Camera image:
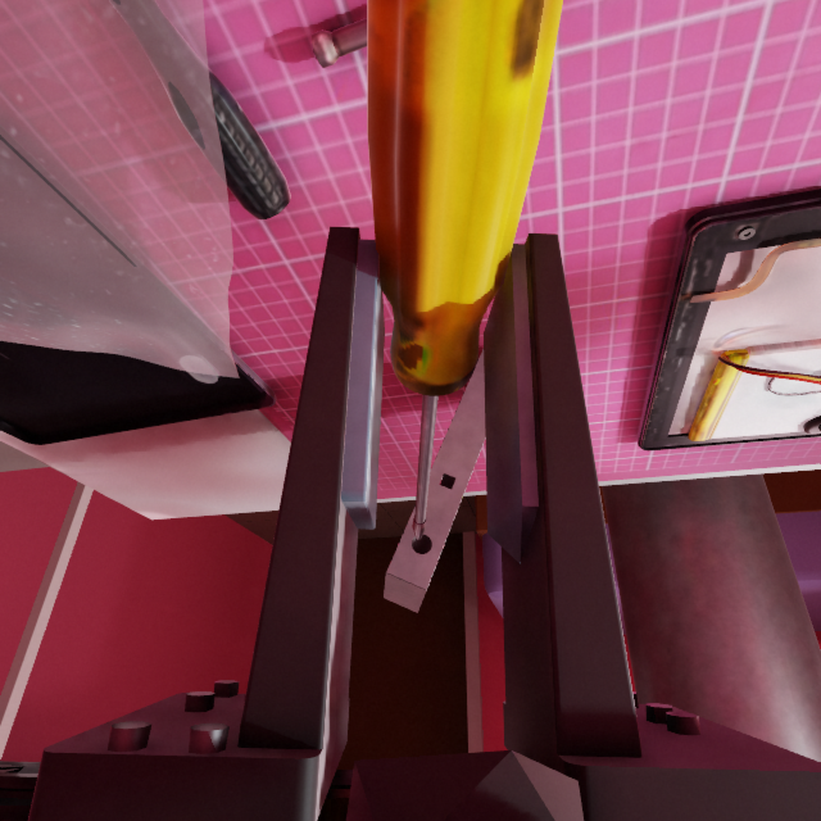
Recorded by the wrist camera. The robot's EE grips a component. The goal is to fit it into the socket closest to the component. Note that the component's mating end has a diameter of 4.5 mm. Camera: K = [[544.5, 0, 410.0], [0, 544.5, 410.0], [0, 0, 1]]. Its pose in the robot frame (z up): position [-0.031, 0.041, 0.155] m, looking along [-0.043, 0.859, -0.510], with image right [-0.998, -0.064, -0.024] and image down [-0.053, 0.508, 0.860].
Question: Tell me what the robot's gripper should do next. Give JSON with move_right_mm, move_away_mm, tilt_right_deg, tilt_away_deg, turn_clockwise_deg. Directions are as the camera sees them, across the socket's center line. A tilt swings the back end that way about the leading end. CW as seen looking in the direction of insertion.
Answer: {"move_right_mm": 1.8, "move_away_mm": 2.8, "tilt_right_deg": 3, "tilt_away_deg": -1, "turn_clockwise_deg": 0}

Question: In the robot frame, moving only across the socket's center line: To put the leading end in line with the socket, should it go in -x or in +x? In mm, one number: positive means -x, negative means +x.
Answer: 2.4

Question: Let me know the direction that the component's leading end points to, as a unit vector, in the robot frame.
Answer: [-0.05, 1.00, 0.03]

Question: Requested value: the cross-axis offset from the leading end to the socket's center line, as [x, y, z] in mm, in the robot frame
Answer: [-2.4, 0.0, -2.3]

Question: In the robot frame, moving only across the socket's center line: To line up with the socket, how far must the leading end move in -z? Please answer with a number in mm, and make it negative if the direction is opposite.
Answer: 2.3

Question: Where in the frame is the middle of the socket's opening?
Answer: (421, 544)

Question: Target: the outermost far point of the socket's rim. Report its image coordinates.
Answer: (424, 534)

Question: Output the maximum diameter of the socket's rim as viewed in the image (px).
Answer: 21 px

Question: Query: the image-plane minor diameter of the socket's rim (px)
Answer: 20 px

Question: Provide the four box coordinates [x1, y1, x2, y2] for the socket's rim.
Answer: [411, 534, 432, 554]

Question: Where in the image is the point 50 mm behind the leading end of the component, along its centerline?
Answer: (423, 471)

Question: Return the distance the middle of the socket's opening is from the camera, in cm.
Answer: 20.5 cm

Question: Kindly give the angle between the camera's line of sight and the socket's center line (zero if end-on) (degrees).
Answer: 17°

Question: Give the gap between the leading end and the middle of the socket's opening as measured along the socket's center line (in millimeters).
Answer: 15.7 mm

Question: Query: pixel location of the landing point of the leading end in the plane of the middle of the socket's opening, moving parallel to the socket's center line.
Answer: (415, 550)

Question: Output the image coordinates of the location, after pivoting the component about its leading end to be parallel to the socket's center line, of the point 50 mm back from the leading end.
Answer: (433, 477)
